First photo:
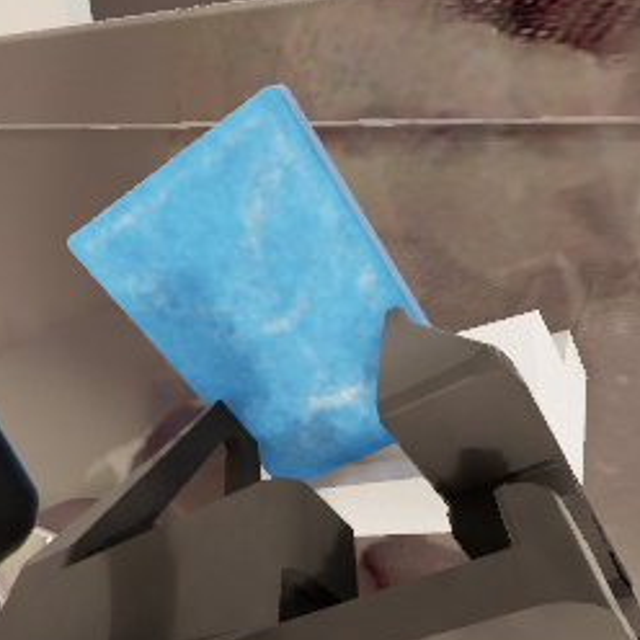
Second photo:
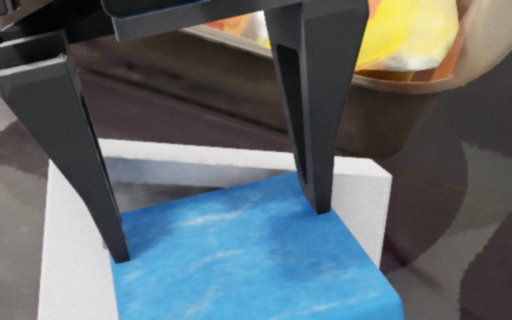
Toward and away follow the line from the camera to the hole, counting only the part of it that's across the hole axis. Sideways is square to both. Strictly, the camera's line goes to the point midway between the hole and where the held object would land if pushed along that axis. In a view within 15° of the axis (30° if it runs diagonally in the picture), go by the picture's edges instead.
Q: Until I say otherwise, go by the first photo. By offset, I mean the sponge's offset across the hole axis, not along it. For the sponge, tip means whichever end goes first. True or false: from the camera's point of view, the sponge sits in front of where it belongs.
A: True
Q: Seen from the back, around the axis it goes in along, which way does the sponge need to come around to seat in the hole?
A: Clockwise
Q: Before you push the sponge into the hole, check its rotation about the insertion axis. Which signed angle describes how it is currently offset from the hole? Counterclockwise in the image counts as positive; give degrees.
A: +18°
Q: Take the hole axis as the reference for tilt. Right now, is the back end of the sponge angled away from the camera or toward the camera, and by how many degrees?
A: Away from the camera, 4 degrees
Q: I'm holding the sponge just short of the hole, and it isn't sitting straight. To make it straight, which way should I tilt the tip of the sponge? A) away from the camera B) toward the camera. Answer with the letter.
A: A
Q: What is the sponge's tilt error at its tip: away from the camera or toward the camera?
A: The tip is off by 4° toward the camera.
